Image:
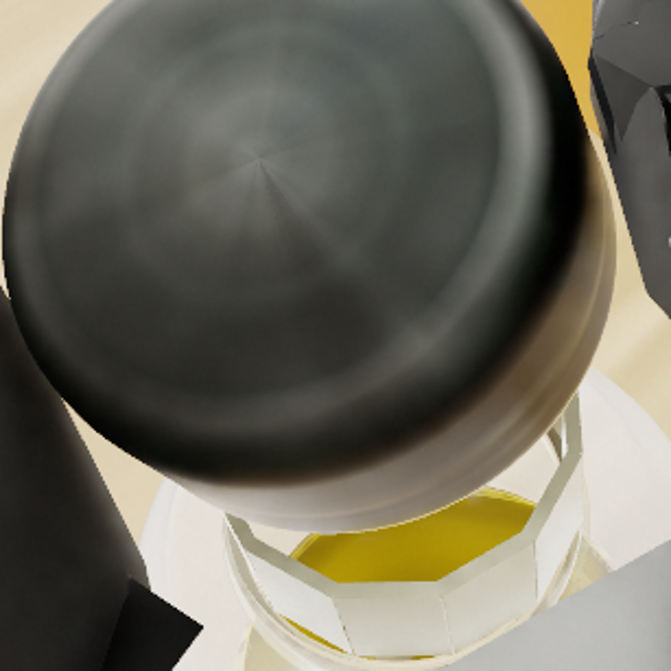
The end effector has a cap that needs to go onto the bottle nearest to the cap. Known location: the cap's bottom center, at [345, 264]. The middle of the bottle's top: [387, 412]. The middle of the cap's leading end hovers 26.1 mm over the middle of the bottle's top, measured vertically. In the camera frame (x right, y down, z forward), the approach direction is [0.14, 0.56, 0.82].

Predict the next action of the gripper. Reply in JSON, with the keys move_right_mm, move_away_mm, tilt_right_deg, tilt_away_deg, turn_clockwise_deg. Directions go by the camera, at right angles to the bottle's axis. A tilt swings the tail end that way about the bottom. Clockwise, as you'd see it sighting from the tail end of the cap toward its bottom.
{"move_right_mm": 0.6, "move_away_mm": 0.1, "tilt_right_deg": 11, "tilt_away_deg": 8, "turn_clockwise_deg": 0}
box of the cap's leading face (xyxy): [99, 27, 618, 535]
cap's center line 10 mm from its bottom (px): [305, 215]
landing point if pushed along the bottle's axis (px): [381, 415]
